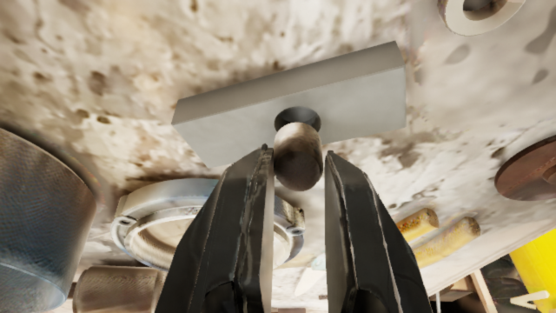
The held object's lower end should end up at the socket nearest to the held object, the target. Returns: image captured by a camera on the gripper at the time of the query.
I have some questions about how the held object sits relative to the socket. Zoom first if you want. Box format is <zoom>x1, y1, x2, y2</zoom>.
<zoom>240, 80, 370, 210</zoom>
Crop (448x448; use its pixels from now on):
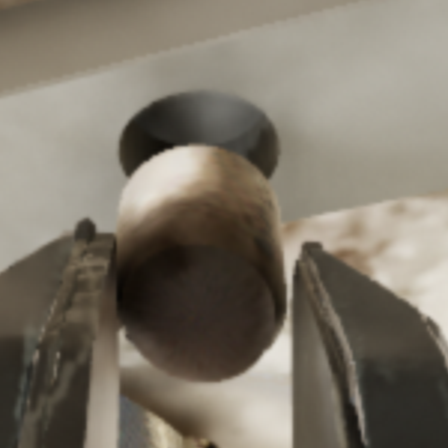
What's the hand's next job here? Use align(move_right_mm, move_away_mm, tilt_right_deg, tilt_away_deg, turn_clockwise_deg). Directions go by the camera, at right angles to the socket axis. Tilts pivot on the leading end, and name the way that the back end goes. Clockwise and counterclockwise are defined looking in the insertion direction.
align(0.4, -0.2, 3, 19, 0)
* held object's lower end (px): (199, 220)
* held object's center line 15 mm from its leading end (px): (196, 304)
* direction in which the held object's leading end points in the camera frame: [0.07, -0.54, 0.84]
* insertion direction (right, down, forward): [0.00, -0.78, 0.62]
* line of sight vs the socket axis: 46°
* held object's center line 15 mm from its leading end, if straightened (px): (205, 342)
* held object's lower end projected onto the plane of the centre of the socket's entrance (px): (195, 155)
